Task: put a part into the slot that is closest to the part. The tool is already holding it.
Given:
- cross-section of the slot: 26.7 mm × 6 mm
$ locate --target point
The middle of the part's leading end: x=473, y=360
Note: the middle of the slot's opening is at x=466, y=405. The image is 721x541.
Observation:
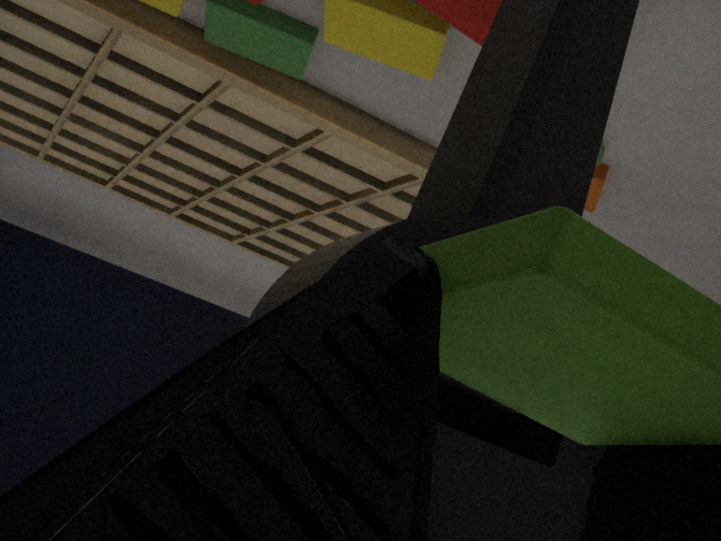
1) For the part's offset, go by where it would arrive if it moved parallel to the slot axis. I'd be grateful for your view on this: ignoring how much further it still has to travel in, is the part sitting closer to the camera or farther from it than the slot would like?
closer
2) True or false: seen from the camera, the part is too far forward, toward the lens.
True
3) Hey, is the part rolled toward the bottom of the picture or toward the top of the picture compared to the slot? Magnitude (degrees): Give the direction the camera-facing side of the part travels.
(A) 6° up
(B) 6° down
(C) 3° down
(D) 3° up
D
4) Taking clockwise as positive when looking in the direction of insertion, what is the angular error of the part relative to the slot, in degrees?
3°
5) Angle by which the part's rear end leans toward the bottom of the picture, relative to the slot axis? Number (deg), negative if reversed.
-5
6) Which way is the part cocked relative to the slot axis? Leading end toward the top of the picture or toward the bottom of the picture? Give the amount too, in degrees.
5° down
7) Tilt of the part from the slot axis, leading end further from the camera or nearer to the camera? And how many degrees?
7° nearer
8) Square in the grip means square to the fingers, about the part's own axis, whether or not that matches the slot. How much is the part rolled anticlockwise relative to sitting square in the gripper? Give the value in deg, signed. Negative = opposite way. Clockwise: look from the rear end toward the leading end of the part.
0
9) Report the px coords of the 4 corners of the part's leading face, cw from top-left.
x=352, y=264, x=595, y=397, x=582, y=446, x=331, y=317
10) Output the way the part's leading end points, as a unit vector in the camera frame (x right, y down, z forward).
[-0.54, 0.21, 0.82]
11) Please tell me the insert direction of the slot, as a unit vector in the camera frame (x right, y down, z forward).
[-0.42, 0.15, 0.90]
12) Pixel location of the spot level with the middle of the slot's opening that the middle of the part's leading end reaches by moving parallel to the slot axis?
x=329, y=358
